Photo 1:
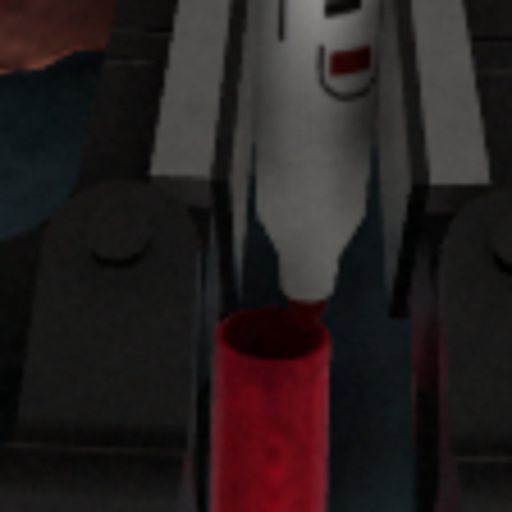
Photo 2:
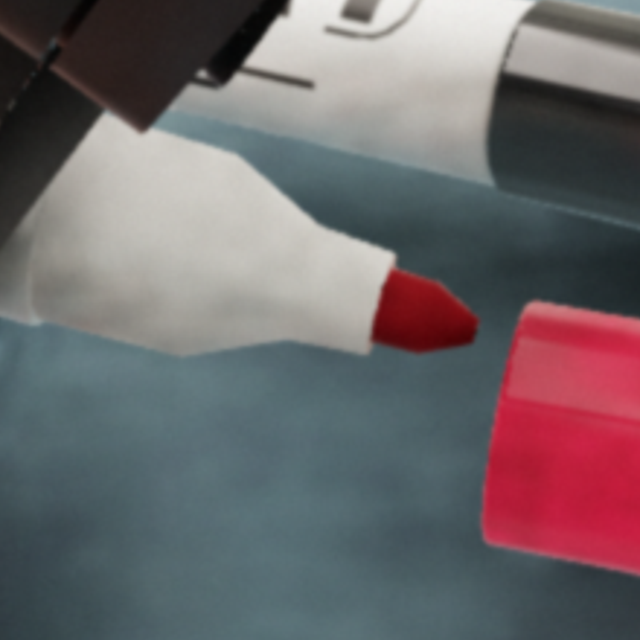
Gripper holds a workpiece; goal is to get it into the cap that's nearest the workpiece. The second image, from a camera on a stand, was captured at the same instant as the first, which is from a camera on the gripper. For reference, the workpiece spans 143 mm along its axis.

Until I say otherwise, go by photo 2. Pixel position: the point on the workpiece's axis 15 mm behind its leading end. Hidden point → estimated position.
[240, 264]

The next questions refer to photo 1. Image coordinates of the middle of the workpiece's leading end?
[305, 326]

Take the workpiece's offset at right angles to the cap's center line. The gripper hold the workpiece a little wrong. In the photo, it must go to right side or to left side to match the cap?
Left side

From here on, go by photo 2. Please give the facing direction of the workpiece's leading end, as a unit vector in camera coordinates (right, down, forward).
[0.96, 0.28, -0.04]

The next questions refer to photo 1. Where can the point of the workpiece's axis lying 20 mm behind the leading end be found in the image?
[311, 186]

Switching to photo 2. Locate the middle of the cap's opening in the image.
[507, 421]

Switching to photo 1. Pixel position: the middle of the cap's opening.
[272, 333]

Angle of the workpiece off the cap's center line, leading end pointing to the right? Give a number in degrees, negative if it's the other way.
0

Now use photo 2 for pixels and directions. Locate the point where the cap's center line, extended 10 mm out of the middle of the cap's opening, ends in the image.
[346, 391]

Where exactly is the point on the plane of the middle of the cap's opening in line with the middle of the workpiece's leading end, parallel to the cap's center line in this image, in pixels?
[524, 340]

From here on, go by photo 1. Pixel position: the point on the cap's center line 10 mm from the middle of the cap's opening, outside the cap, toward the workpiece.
[275, 264]

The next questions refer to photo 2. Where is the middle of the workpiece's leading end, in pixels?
[476, 331]

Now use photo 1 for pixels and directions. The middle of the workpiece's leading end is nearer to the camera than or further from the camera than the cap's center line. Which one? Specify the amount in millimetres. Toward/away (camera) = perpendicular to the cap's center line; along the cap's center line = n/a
3.2 mm nearer

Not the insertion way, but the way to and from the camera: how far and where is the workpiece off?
3.2 mm too close to the camera

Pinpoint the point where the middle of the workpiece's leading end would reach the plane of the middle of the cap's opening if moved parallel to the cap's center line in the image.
[304, 347]

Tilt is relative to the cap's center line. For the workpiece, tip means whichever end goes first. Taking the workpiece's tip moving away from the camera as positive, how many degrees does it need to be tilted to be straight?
-7°

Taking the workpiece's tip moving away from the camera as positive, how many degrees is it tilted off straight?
7°

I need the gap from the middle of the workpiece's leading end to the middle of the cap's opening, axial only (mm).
3.0

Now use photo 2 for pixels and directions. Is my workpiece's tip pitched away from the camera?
Yes.

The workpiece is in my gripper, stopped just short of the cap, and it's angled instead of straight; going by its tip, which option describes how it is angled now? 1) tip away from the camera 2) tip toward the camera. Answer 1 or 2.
1
